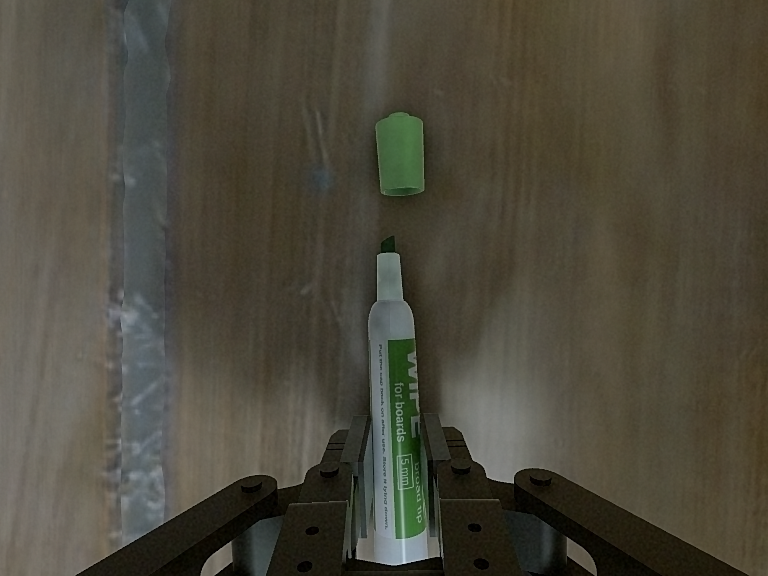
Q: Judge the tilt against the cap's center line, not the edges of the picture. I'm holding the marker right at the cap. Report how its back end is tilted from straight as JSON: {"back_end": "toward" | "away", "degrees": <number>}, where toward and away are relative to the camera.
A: {"back_end": "toward", "degrees": 5}
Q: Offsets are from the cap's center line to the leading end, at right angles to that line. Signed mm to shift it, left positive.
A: -5.4 mm
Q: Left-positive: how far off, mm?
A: 5.4 mm
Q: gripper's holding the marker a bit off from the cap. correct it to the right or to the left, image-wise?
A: to the right
